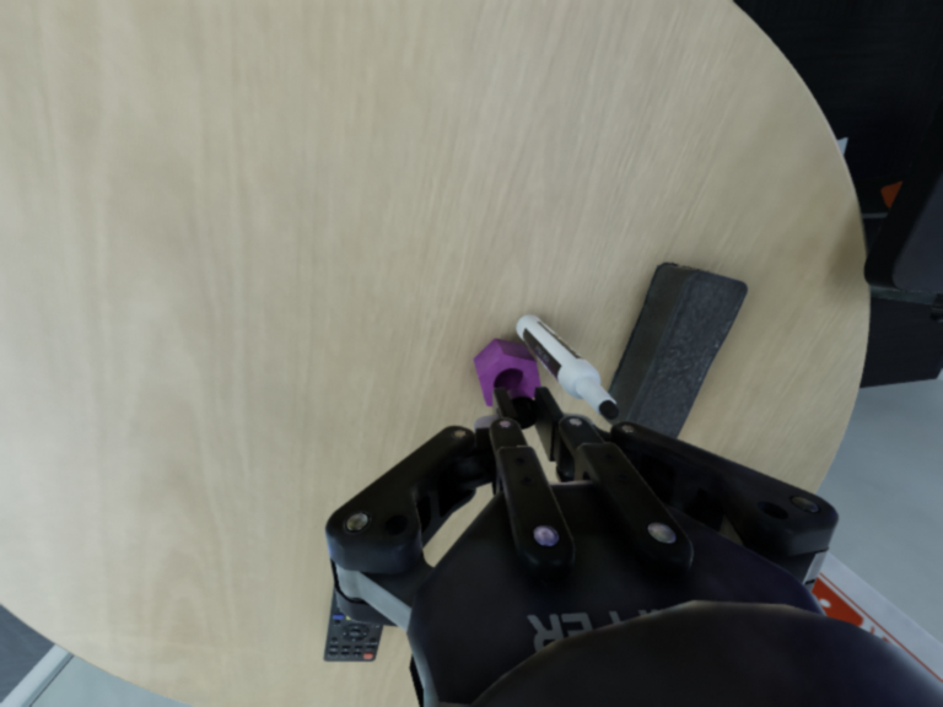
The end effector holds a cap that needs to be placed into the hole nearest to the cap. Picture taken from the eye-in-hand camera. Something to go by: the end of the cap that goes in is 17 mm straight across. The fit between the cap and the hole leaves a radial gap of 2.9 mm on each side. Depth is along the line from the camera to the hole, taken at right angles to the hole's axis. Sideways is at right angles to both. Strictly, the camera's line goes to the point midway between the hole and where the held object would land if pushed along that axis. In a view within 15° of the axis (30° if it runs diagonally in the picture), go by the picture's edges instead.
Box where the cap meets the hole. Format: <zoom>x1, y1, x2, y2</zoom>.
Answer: <zoom>430, 330, 560, 460</zoom>
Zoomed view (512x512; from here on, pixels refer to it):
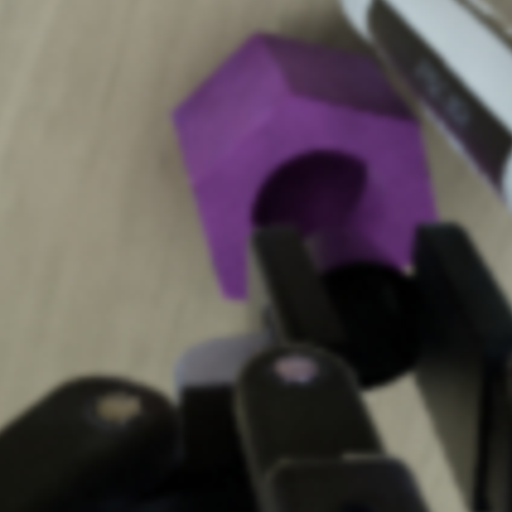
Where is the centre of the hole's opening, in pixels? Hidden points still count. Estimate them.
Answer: (319, 212)
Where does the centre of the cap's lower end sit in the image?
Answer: (337, 274)
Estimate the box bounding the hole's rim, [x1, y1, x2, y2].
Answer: [251, 149, 387, 273]
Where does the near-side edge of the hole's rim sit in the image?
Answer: (292, 156)
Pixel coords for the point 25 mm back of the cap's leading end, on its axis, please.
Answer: (365, 334)
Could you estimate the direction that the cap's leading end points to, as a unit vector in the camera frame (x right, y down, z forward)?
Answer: [-0.01, -0.17, 0.99]
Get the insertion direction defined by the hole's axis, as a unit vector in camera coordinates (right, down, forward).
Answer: [-0.10, -0.36, 0.93]
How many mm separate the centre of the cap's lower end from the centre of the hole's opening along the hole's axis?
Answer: 18.7 mm
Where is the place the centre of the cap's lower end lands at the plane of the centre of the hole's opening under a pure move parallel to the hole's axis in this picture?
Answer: (311, 218)
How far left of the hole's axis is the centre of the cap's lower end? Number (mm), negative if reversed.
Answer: 1.6
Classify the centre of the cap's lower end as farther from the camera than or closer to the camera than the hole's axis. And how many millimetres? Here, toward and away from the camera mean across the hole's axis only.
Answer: Farther, 0.3 mm
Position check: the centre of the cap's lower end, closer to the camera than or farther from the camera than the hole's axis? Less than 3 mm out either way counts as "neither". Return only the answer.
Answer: neither
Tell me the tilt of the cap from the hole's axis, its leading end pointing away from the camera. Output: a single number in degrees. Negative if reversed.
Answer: 13
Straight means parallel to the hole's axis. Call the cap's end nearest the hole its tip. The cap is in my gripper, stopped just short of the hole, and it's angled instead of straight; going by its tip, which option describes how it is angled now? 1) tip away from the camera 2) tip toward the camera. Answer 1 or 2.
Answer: 1
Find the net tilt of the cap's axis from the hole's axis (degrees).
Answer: 13°
